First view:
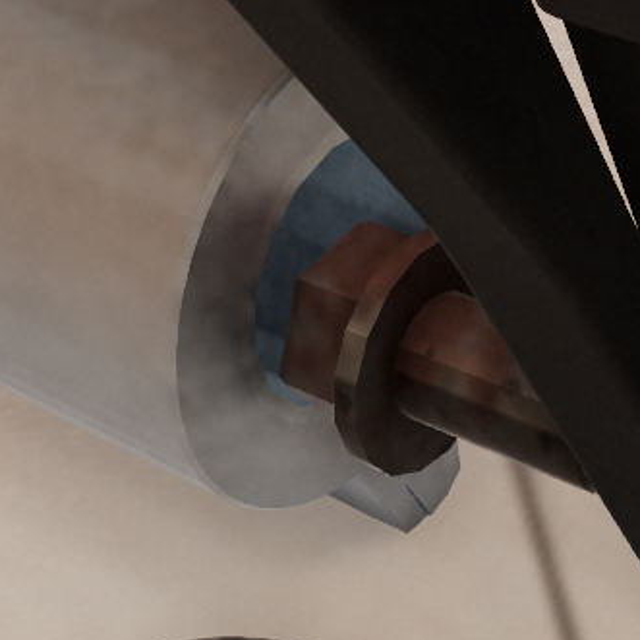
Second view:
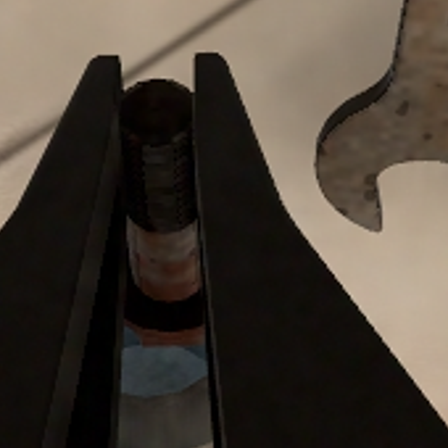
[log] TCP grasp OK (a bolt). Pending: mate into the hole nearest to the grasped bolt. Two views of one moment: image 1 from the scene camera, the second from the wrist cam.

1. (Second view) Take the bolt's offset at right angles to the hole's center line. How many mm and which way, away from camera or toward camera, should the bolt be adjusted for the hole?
1.8 mm toward the camera.
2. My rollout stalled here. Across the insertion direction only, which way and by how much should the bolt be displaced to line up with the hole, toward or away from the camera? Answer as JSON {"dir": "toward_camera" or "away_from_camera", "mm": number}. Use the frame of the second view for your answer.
{"dir": "toward_camera", "mm": 1.8}
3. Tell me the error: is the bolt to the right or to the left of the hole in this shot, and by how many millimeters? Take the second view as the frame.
To the right, 3.6 millimeters
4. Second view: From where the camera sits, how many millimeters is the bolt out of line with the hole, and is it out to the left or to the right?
3.6 mm, to the right
